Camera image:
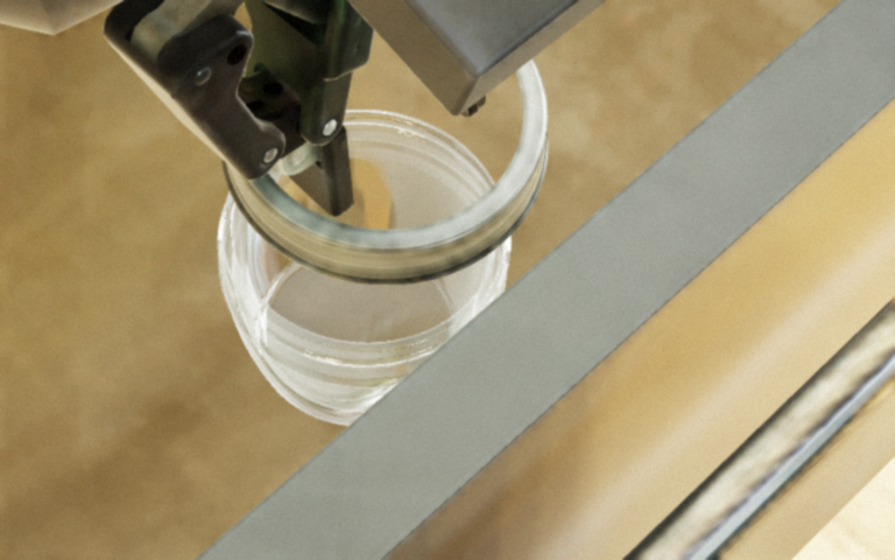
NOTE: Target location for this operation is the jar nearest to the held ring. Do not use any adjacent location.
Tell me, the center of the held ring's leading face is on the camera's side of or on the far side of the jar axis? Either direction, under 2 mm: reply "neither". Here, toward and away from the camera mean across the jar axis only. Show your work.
Lower end at (384, 141), jar at (365, 226)
Gap along the axis ≈ 56.9 mm
Pushed straight on, it lands at (376, 252)
Its miss has a component of 25.1 px towards the camera
Scale that way ≈ 2.94 px/mm
Offset = 25.1 / 2.94 = 8.5 mm
So: camera's side
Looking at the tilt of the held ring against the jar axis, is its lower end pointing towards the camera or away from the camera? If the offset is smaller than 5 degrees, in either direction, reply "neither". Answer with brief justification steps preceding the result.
If it were straight, the held ring would be seen about 34° from end-on
It's seen about 31° from end-on
Its upper end leans 34 - 31 = 3° towards the camera, so its lower end points away from the camera
So: neither
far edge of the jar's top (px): (372, 108)
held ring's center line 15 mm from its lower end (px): (385, 111)
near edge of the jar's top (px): (356, 351)
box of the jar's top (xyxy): [222, 109, 506, 350]
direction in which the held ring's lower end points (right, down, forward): [-0.04, 0.47, 0.88]
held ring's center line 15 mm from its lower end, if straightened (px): (386, 109)
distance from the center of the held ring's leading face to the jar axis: 9.3 mm
